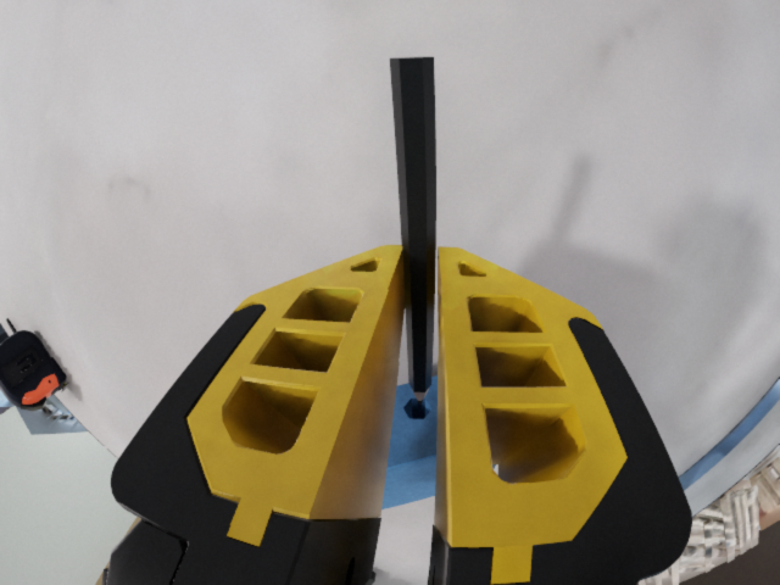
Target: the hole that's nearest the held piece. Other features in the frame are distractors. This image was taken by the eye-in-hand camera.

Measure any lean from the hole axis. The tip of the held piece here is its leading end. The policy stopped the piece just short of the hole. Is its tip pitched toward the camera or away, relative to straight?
Its tip is pitched away from the camera.
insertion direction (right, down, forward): [0.08, 0.78, 0.62]
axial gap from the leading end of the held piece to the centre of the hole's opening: 2.4 mm
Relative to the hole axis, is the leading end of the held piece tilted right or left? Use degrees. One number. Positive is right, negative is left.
-1
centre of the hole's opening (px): x=417, y=408
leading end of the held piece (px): x=420, y=403
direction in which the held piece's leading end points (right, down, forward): [0.07, 0.75, 0.66]
